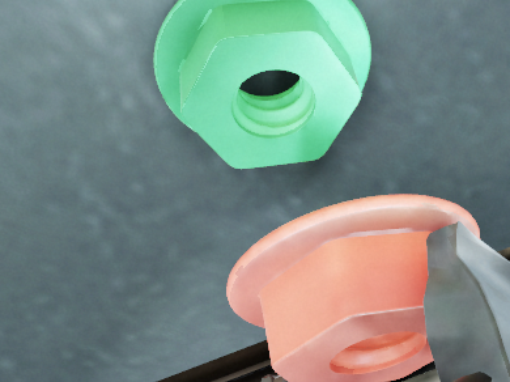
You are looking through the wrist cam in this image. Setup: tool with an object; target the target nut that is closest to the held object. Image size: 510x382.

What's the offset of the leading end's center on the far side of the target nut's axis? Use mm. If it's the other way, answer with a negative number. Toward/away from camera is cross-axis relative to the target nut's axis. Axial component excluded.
+11.7
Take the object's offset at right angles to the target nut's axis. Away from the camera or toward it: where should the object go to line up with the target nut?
Toward it
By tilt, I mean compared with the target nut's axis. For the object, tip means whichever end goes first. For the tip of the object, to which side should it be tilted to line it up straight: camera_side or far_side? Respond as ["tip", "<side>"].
["tip", "far_side"]
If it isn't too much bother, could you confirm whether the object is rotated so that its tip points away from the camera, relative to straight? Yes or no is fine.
No
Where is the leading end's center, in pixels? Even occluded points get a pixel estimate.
[355, 262]
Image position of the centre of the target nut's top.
[274, 106]
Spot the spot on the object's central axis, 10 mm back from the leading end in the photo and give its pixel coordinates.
[373, 332]
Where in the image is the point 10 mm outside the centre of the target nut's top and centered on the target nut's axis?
[281, 147]
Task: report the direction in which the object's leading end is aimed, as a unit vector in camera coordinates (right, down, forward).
[-0.26, -0.77, 0.58]
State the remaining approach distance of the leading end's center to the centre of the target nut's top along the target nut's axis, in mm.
23.1 mm
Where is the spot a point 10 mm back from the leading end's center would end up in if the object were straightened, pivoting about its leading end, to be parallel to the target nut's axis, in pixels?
[370, 322]
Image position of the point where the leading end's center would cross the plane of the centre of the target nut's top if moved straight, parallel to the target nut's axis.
[327, 155]
